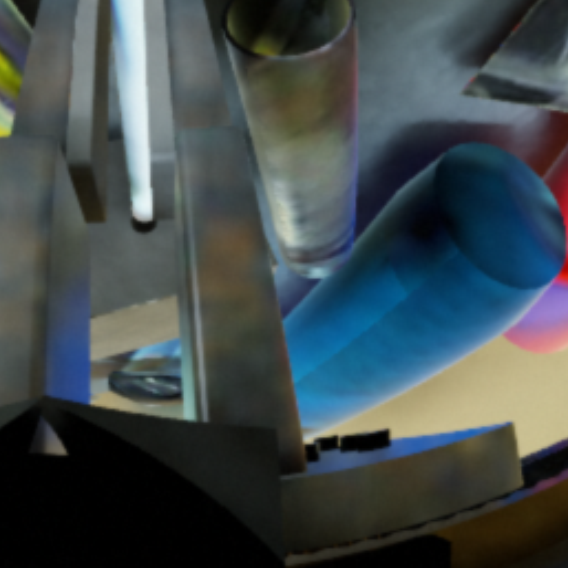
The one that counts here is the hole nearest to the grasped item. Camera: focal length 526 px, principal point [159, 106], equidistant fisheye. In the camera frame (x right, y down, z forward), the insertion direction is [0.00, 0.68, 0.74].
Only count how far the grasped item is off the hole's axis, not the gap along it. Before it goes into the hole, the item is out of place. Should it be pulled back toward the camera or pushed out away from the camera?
Pulled back
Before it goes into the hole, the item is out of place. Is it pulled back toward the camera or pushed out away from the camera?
Pushed out
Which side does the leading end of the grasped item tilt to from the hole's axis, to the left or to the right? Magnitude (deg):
Right, 2°
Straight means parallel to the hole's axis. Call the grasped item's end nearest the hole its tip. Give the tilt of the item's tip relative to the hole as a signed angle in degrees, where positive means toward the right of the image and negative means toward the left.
+2°
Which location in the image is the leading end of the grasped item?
[145, 212]
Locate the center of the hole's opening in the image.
[143, 221]
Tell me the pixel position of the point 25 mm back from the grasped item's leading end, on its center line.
[140, 167]
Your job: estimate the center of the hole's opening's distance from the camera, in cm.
17.2 cm
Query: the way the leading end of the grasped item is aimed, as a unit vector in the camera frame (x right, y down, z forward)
[0.03, 0.68, 0.73]
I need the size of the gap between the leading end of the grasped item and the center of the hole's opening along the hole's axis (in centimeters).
0.0 cm
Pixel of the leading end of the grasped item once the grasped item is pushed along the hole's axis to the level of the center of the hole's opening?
[145, 213]
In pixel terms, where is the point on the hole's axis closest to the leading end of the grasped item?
[143, 221]
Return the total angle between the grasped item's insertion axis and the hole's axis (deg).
2°
